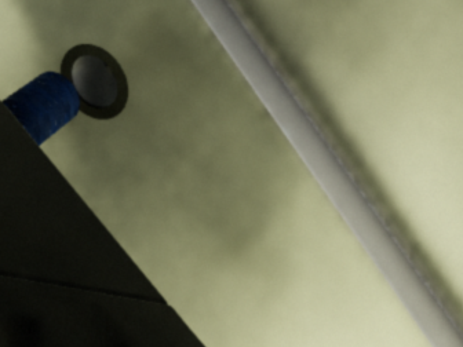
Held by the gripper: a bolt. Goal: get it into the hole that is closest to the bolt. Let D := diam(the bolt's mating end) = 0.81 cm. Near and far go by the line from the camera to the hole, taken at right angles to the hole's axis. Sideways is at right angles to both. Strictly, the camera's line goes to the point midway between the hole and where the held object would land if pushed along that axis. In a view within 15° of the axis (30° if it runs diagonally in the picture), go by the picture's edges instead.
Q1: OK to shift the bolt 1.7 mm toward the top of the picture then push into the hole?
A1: Not yet. That move goes the wrong way. Move the bolt 1.7 mm toward the bottom of the picture. Then push it straight in.
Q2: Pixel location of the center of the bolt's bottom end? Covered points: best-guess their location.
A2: [57, 95]
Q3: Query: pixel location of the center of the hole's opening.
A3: [93, 82]
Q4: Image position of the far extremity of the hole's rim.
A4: [76, 94]
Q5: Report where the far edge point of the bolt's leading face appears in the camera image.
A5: [41, 108]
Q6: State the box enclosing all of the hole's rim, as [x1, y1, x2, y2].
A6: [70, 55, 117, 108]
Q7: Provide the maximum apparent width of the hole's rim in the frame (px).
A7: 57
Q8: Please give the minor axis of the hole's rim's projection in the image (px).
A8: 42
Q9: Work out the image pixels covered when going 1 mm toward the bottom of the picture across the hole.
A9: 6.5
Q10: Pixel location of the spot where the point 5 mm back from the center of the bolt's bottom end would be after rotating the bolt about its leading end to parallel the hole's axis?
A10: [38, 110]
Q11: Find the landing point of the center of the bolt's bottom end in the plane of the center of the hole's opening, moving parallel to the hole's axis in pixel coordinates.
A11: [85, 74]
